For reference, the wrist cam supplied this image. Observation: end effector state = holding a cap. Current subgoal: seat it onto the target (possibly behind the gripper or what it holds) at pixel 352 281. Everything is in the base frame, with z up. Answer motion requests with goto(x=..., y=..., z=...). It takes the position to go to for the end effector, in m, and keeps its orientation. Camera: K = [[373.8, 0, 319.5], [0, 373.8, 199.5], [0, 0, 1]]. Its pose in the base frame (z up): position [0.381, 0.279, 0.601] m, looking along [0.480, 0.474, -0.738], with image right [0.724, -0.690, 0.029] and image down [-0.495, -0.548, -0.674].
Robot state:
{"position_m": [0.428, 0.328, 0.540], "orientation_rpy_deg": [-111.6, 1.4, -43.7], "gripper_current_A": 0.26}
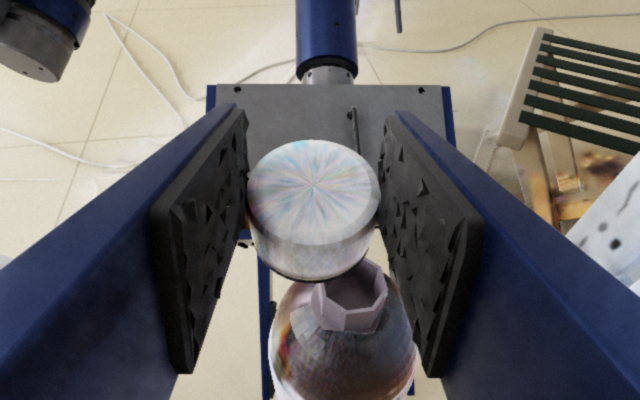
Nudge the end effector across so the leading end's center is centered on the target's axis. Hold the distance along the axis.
goto(x=0.447, y=0.325, z=0.540)
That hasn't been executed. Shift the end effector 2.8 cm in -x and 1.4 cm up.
goto(x=0.400, y=0.328, z=0.554)
